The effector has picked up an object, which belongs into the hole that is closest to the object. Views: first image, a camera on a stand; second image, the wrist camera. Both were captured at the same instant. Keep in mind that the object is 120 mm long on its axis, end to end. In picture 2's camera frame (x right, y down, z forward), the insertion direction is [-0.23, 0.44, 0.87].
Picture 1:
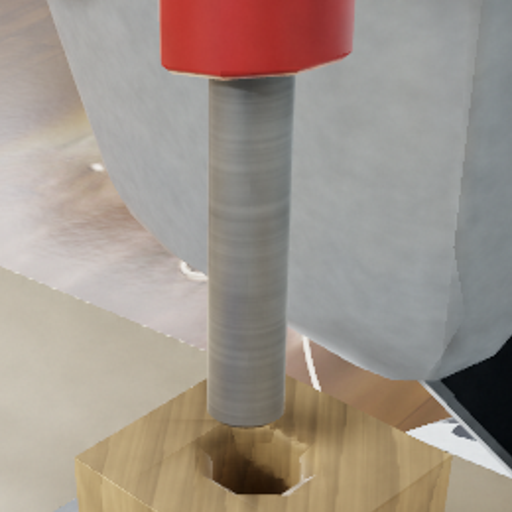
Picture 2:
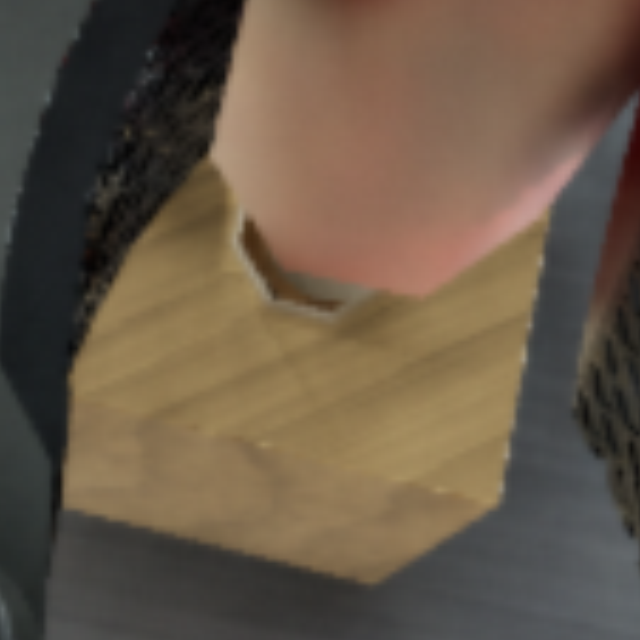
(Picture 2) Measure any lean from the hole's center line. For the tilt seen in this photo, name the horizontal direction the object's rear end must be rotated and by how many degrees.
Right, 9°
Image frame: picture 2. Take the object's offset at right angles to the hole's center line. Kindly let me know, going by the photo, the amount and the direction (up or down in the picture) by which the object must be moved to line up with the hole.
Up, 1.9 mm
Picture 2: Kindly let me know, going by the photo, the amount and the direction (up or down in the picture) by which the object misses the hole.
Down, 1.9 mm
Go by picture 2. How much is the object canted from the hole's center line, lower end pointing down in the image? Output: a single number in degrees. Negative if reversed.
-5
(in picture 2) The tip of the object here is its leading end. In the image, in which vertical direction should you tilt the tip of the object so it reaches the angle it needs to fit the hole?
Down
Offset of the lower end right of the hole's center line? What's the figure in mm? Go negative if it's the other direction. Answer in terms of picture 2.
-0.5
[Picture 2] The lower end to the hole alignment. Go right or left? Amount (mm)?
0.5 mm right
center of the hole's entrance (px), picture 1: [256, 455]
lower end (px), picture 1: [245, 413]
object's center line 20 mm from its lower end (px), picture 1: [248, 248]
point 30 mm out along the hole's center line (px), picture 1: [263, 226]
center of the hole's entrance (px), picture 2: [323, 224]
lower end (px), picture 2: [332, 234]
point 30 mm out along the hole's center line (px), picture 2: [434, 101]
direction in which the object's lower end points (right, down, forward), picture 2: [-0.08, 0.37, 0.93]
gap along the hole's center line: 5.0 mm
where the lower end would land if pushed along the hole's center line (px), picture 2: [315, 252]
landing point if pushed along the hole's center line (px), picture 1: [244, 447]
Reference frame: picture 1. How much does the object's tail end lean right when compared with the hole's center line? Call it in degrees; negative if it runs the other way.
0
